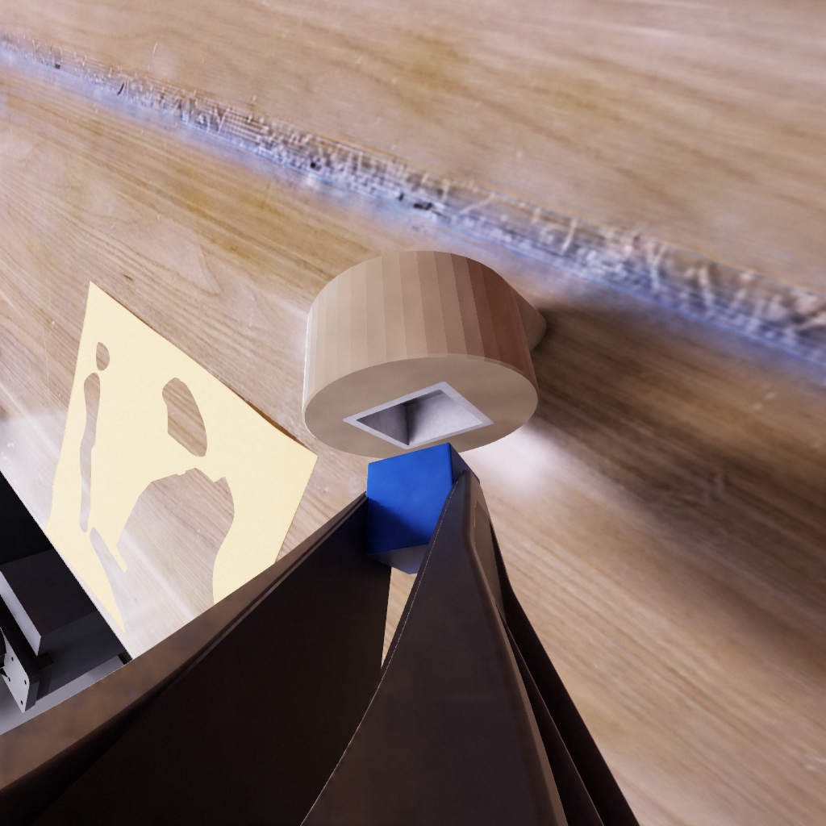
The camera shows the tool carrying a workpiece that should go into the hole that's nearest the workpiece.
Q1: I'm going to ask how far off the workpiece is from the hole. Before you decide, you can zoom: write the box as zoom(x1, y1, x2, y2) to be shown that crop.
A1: zoom(300, 300, 560, 560)
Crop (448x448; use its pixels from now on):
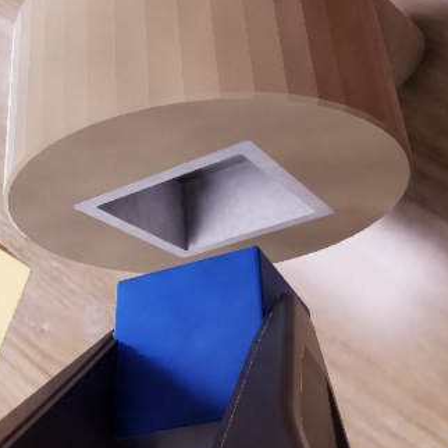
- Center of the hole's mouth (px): [209, 209]
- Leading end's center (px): [217, 294]
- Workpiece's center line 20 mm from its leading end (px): [221, 412]
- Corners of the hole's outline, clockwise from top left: [94, 207], [240, 153], [315, 212], [186, 251]
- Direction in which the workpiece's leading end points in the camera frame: [-0.02, -0.81, 0.59]
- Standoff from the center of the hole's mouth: 14 mm
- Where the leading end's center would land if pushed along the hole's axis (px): [210, 221]

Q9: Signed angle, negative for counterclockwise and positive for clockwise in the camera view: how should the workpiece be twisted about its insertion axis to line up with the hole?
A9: -7°

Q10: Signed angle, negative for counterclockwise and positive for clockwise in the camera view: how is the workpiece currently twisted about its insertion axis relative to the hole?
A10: 7°

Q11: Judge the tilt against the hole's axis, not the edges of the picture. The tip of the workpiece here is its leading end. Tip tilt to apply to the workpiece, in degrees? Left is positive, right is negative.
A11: +3°

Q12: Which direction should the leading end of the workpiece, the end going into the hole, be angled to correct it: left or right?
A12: left

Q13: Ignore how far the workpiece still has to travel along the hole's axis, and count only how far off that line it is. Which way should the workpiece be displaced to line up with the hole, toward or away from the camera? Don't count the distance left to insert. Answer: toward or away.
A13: toward

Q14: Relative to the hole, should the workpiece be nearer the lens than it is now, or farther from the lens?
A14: Nearer

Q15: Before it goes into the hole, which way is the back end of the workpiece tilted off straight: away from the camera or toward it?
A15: The back end is tilted 10° toward the camera.

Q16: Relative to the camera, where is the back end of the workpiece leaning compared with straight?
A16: Toward the camera

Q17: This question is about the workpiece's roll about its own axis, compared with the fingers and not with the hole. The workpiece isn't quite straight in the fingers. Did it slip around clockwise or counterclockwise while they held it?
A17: It slipped around counterclockwise, 3 degrees.

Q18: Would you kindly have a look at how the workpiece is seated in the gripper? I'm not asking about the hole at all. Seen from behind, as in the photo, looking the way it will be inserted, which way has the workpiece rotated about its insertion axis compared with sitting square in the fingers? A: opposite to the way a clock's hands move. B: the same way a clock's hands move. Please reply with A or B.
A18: A

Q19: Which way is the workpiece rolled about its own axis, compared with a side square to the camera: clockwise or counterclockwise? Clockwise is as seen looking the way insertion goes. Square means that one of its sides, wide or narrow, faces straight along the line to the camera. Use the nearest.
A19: Counterclockwise
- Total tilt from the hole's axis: 11 degrees
